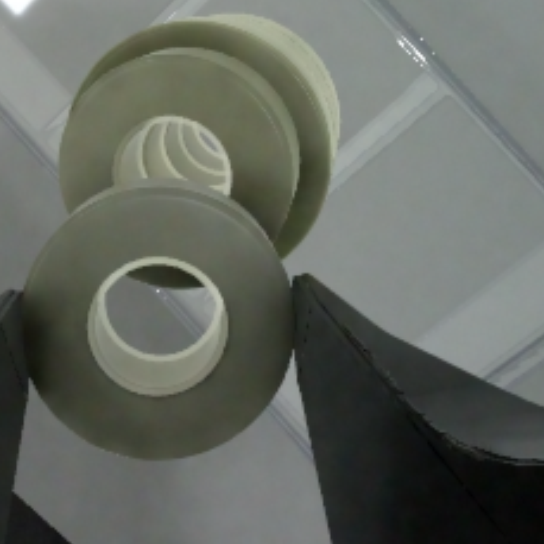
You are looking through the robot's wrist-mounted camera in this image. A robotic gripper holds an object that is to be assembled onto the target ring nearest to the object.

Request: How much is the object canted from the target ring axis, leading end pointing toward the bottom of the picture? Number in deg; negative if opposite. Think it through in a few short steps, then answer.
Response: Leading end at [160, 299]
10 mm back along its center line: [159, 314]
If it were straight, that would be at [147, 320]
The difference has a component of 7.0 px toward the top of the picture
At about 5.27 px/mm, that's 7.0 / 5.27 = 1.3 mm
Its tail end leans asin(1.3 / 10) = 7° that way, so its leading end points toward the bottom of the picture
Answer: +7

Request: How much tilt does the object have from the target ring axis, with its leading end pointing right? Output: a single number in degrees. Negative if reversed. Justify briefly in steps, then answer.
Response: Leading end at [160, 299]
10 mm back along its center line: [159, 314]
If it were straight, that would be at [147, 320]
The difference has a component of 11.4 px right
At about 5.43 px/mm, that's 11.4 / 5.43 = 2.1 mm
Its tail end leans asin(2.1 / 10) = 12° that way, so its leading end points left
Answer: -12

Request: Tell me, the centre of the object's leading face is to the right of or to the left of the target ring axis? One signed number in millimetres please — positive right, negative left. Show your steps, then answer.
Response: Leading end at [160, 299], target ring at [171, 176]
Gap along the axis ≈ 7.6 mm
Pushed straight on, it lands at [169, 285]
Its miss has a component of 2.0 px left
Scale that way ≈ 4.95 px/mm
Offset = 2.0 / 4.95 = 0.4 mm
Answer: -0.4

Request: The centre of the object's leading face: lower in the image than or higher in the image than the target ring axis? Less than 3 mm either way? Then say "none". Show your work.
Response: Leading end at [160, 299], target ring at [171, 176]
Gap along the axis ≈ 7.6 mm
Pushed straight on, it lands at [169, 285]
Its miss has a component of 109.5 px toward the bottom of the picture
Scale that way ≈ 4.87 px/mm
Offset = 109.5 / 4.87 = 22.5 mm
Answer: Lower

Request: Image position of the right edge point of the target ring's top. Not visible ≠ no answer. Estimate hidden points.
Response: [293, 181]

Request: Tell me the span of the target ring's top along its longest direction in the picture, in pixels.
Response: 243

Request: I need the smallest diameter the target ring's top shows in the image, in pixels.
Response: 228

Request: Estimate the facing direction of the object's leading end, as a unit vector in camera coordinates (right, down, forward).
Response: [-0.02, -0.04, 1.00]
